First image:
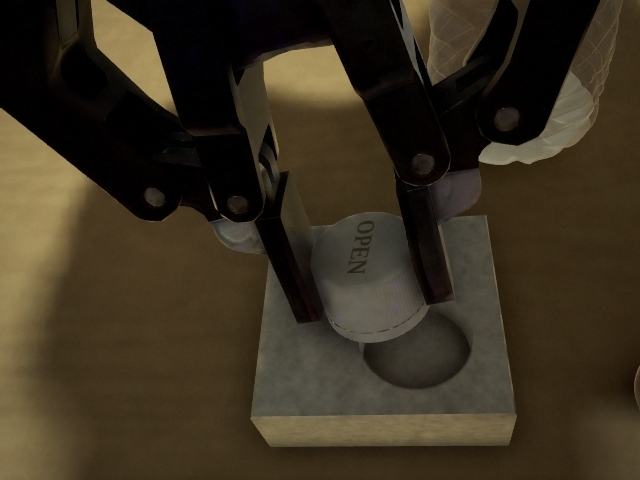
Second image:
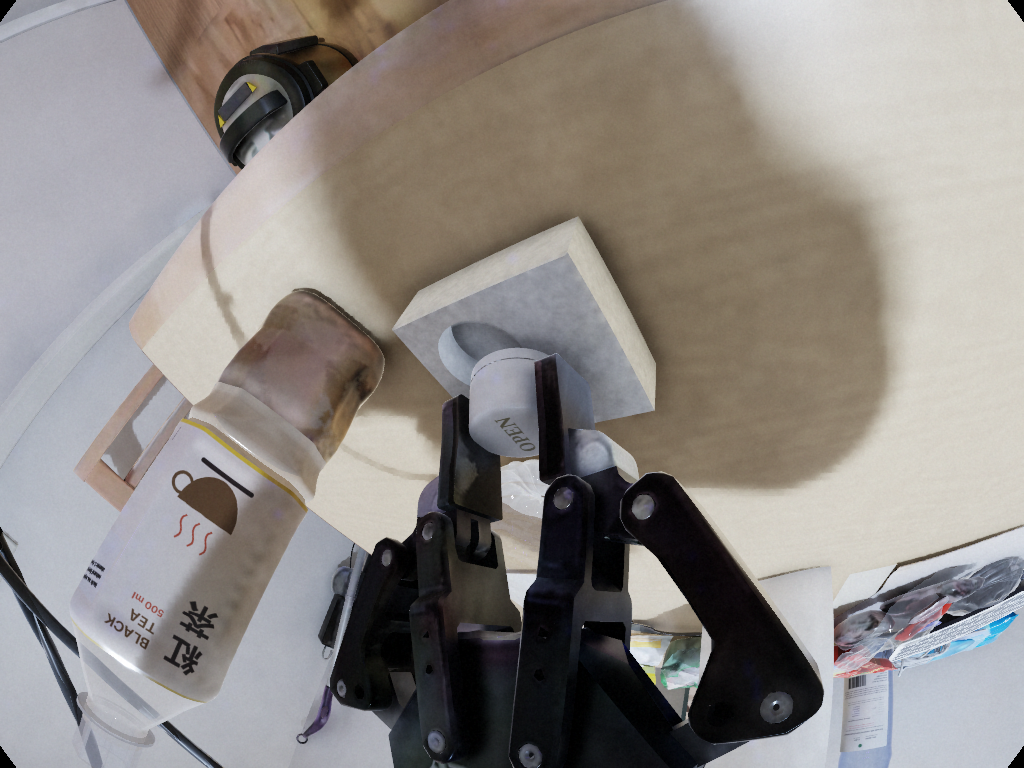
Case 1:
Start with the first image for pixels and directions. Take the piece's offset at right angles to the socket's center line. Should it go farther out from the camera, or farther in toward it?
Farther in toward the camera, 10.5 mm.
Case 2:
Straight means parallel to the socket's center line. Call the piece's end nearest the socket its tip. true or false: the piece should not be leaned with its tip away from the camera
false
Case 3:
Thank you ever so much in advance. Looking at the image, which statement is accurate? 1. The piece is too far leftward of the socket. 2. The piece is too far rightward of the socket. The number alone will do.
1
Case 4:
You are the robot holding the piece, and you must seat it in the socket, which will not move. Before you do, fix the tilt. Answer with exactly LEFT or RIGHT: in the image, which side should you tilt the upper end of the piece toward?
RIGHT
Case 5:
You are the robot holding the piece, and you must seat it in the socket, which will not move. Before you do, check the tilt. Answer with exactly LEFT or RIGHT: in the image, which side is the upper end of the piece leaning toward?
LEFT
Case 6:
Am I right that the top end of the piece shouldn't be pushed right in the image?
No
